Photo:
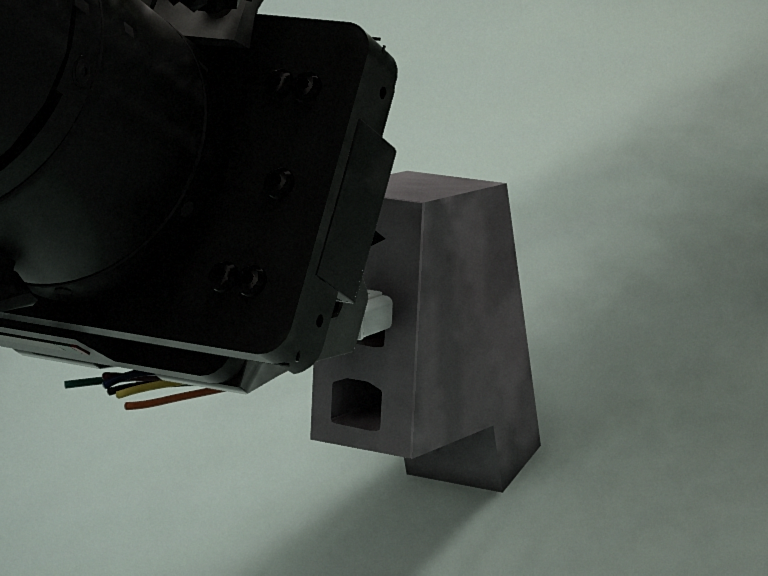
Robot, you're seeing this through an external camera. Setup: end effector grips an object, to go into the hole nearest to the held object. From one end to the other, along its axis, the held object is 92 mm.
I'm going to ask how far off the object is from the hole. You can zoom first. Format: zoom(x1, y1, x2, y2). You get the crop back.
zoom(280, 240, 440, 400)
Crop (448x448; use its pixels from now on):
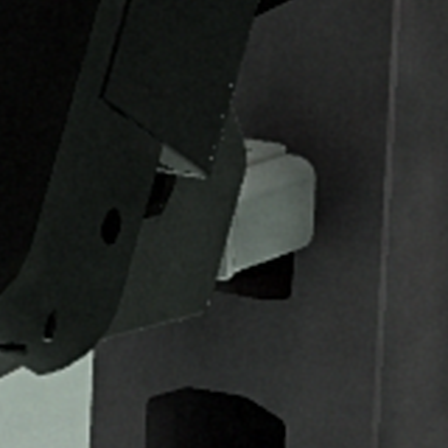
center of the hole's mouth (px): (224, 225)
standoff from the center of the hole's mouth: 0 mm

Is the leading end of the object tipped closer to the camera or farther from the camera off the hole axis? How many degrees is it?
0°

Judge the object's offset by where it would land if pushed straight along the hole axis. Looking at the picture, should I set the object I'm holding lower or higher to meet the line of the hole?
lower

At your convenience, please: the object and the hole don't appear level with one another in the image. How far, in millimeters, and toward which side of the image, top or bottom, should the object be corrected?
Toward the bottom, 2 mm

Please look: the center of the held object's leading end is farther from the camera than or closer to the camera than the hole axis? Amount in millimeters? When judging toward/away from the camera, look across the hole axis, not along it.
closer, 4 mm

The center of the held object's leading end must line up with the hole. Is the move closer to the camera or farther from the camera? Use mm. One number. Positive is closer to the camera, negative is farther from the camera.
-4
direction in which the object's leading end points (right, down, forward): [0.49, -0.16, 0.86]
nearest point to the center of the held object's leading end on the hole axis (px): (222, 225)
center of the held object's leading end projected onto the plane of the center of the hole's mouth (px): (259, 190)
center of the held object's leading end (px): (257, 191)
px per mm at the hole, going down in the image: 12.0
